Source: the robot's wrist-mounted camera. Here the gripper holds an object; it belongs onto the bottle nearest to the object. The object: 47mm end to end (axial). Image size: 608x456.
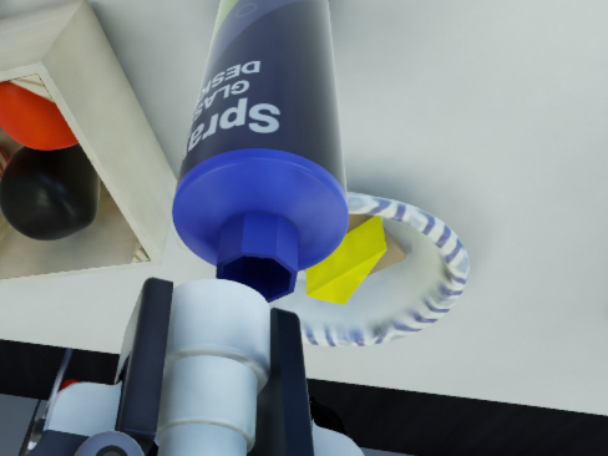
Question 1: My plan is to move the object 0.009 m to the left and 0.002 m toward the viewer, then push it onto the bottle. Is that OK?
Not yet. That move goes the wrong way. Tilt the object's tail end 2° to the left, pivoting on its leading end. Shift the object 0.009 m to the right and 0.002 m toward the viewer. Then push it straight on.
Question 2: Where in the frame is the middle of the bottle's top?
[255, 279]
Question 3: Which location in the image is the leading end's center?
[215, 311]
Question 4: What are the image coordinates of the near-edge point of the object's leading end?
[217, 277]
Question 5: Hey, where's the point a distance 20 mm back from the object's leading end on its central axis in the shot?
[208, 390]
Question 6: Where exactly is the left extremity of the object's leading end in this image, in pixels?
[160, 307]
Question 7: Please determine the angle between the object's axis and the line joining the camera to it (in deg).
57°
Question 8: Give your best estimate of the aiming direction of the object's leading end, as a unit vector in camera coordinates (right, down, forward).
[0.04, -0.65, 0.76]
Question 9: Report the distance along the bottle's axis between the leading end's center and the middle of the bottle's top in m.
0.010 m
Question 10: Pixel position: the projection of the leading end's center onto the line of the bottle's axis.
[253, 311]
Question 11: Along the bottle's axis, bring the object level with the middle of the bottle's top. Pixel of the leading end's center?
[219, 279]
